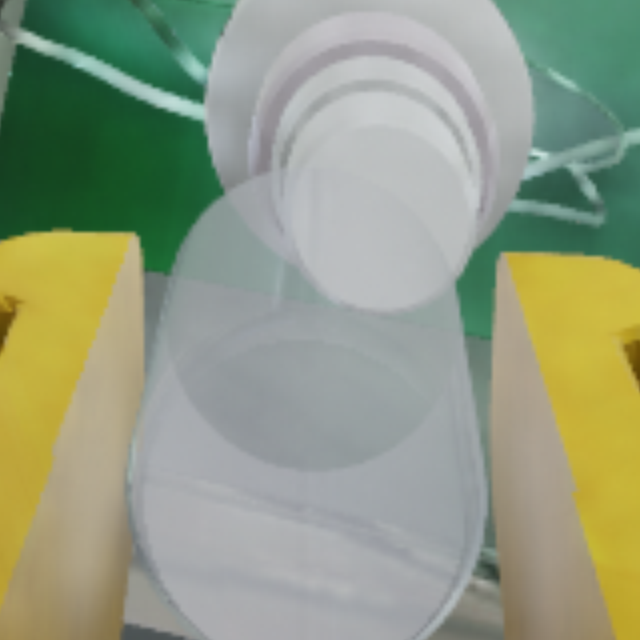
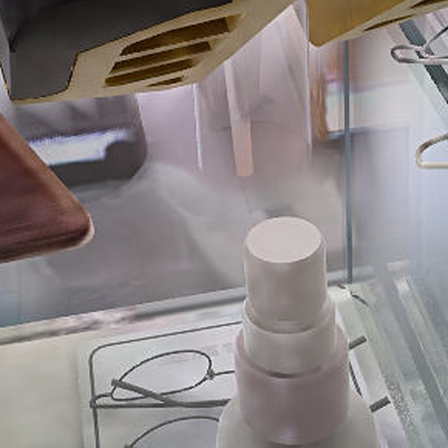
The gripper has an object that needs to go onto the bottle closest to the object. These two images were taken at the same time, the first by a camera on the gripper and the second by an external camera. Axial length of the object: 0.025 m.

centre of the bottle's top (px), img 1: [380, 217]
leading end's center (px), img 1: [311, 317]
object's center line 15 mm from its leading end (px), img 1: [307, 418]
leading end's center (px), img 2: [254, 154]
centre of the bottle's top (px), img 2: [283, 239]
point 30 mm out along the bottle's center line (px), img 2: [272, 69]
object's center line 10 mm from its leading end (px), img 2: [251, 96]
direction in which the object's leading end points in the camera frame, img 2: [0.06, 0.79, 0.61]
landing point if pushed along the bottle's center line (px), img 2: [262, 253]
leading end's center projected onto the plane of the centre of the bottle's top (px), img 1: [314, 246]

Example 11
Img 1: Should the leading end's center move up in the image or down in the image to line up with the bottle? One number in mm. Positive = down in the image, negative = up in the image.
-1.9

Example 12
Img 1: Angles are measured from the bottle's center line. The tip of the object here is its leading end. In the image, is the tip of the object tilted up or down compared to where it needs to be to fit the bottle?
up

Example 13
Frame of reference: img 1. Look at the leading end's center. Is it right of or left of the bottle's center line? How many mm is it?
left, 4.2 mm

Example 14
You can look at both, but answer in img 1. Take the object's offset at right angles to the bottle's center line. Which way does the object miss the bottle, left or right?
left
